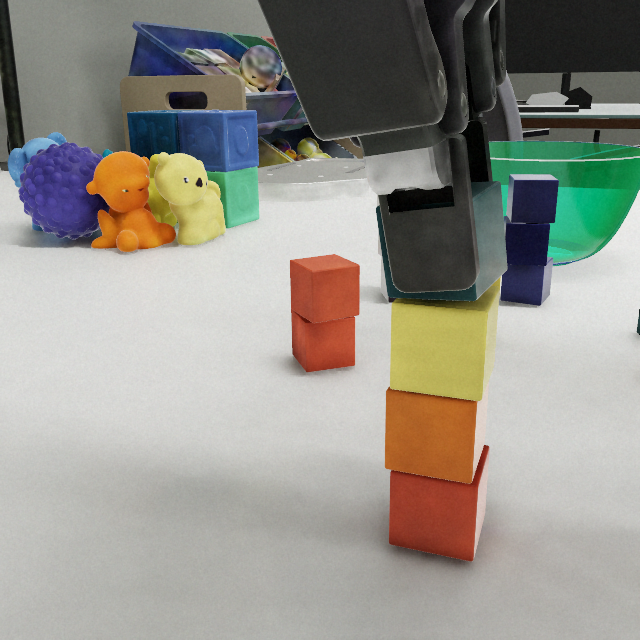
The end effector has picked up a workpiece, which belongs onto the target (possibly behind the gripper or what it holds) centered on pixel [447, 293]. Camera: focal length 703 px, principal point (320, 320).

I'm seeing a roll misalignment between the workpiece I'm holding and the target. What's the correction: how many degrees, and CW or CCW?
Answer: 12° CCW
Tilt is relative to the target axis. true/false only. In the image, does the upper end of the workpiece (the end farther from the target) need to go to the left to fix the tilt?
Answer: false
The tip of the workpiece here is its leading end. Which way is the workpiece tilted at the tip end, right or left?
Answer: Right
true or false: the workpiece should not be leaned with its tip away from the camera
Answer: true
